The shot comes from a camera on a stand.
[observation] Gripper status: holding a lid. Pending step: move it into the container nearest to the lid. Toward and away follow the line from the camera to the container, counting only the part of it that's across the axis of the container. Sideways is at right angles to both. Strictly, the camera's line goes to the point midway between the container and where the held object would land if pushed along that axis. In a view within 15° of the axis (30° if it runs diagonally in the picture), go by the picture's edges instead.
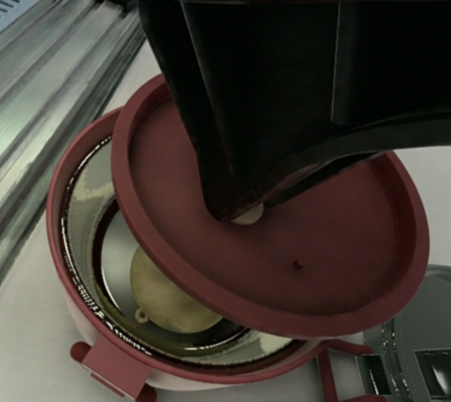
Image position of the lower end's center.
[265, 180]
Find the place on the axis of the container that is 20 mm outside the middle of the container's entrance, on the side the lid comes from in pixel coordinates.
[233, 175]
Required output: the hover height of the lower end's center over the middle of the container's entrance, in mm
3.8 mm
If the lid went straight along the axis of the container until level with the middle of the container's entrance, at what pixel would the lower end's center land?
[261, 185]
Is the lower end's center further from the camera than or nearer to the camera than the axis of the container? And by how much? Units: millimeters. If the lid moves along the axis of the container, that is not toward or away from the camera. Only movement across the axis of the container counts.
further, 23.9 mm
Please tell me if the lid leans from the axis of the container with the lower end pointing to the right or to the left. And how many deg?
right, 1°
